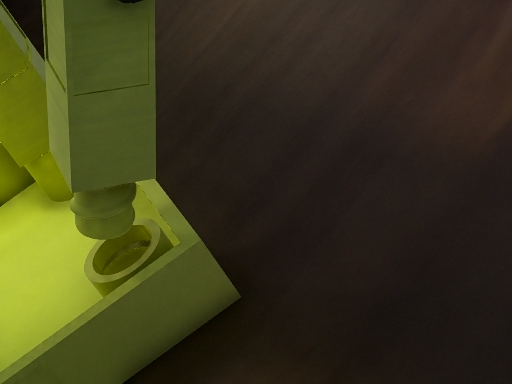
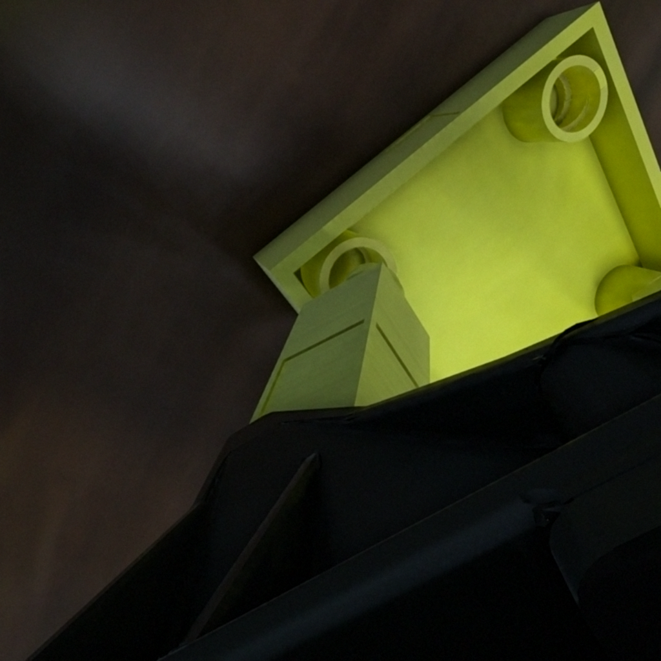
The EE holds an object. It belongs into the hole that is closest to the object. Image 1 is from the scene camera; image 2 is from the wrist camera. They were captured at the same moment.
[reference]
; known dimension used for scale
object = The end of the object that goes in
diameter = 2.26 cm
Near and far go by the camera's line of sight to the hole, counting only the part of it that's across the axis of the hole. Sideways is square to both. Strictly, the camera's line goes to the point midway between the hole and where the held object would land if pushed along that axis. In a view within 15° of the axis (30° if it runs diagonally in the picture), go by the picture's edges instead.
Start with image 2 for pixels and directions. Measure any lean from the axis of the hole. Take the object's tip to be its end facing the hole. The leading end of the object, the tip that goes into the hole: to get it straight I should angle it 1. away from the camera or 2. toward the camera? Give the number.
2
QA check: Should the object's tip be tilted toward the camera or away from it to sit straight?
The tip should be tilted 19° toward the camera.
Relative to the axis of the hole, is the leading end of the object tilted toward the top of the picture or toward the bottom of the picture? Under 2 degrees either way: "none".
Up
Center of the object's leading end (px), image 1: [104, 224]
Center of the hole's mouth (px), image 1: [121, 249]
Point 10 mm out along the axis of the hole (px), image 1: [107, 230]
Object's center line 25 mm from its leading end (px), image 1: [102, 164]
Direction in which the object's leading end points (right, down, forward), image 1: [-0.03, 0.84, 0.54]
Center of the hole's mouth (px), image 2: [359, 279]
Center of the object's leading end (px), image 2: [372, 288]
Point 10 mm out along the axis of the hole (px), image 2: [369, 284]
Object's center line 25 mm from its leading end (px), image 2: [365, 319]
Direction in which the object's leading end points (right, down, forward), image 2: [0.15, -0.47, 0.87]
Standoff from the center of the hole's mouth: 12.5 mm
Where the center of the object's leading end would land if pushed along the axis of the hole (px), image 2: [359, 281]
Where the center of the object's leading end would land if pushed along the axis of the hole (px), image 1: [122, 248]
